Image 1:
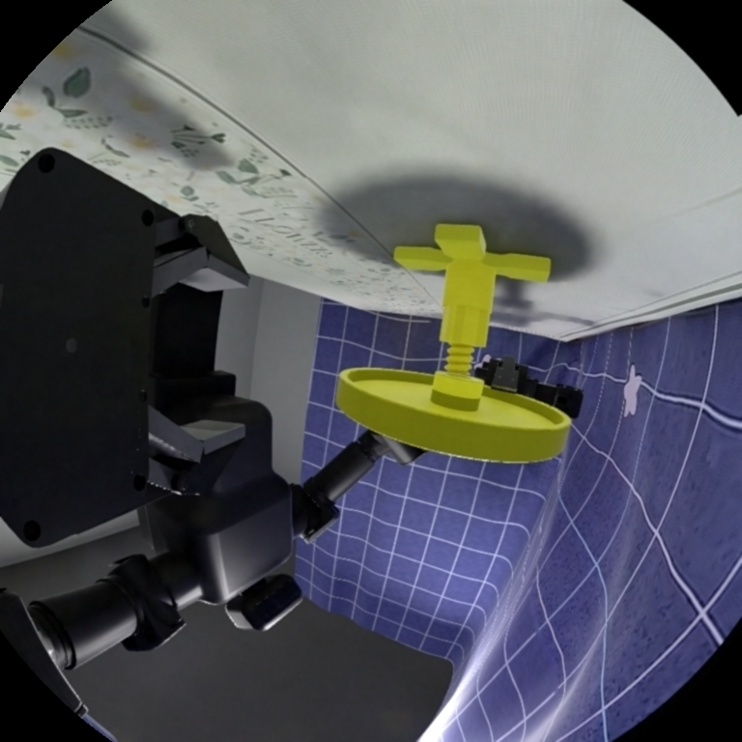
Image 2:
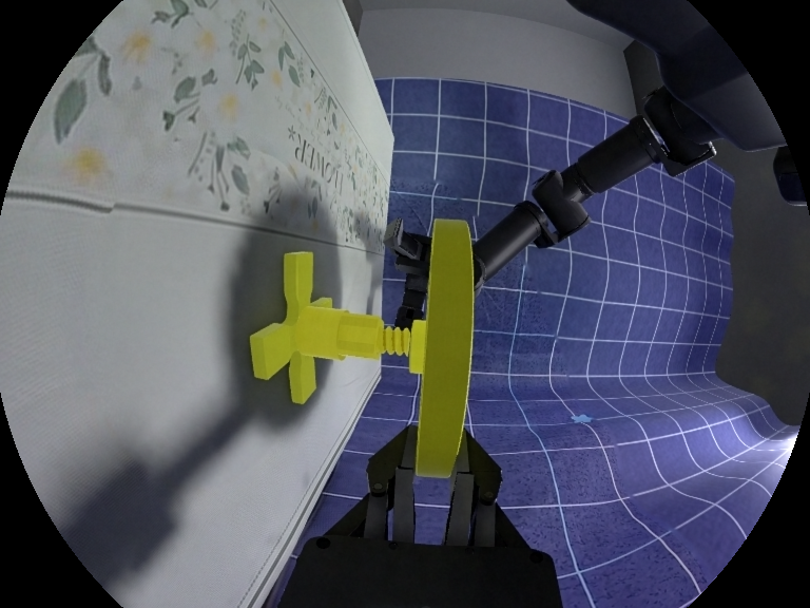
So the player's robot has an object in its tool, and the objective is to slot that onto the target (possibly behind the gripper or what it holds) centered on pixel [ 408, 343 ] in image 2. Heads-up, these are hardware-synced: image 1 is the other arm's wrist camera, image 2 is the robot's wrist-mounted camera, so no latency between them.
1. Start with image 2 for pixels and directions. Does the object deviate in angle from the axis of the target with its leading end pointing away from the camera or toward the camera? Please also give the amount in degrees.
Away, 1°
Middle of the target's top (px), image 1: (458, 372)
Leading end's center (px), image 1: (459, 376)
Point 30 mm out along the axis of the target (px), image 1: (452, 408)
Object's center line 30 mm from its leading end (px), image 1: (452, 411)
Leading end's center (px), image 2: (412, 346)
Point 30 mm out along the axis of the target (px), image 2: (447, 347)
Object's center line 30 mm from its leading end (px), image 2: (450, 348)
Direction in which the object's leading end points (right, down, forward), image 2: [-0.99, -0.06, 0.11]
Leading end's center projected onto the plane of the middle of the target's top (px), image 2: (408, 346)
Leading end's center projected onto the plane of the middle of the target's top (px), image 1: (460, 372)
